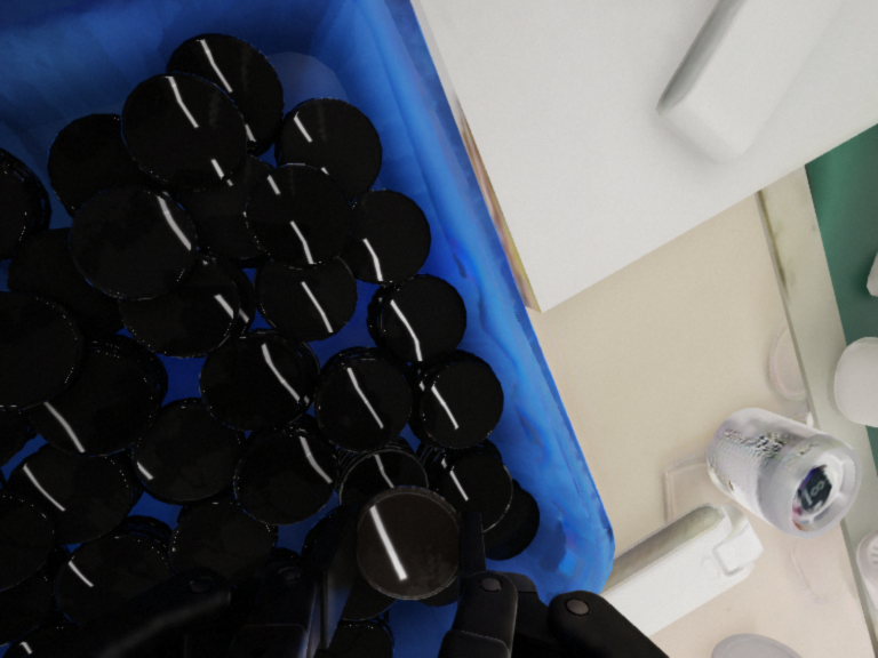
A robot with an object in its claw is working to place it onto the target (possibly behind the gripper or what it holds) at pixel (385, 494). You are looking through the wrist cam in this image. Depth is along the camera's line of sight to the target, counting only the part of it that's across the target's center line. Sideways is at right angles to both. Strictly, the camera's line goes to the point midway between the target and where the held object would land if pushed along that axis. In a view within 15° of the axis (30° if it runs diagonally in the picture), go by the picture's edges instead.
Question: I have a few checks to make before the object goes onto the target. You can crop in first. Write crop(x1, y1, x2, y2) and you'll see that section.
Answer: crop(290, 400, 520, 630)
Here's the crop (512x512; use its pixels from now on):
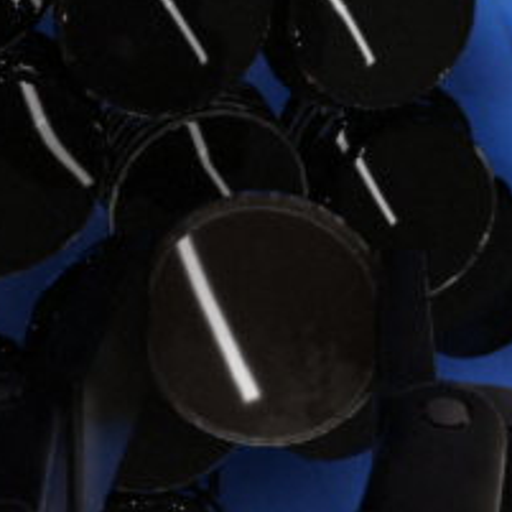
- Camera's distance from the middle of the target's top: 19.9 cm
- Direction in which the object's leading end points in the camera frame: [0.06, -0.05, 1.00]
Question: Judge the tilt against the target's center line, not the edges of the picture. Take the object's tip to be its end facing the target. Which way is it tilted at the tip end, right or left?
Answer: right
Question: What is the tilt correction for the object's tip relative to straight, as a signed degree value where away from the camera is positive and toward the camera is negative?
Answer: -14°
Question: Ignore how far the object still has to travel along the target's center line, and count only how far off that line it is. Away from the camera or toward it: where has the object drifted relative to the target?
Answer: Toward it
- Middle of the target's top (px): (212, 211)
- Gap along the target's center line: 0.035 m
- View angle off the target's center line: 30°
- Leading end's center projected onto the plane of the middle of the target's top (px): (212, 202)
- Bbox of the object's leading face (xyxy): [140, 189, 390, 434]
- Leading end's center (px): (264, 312)
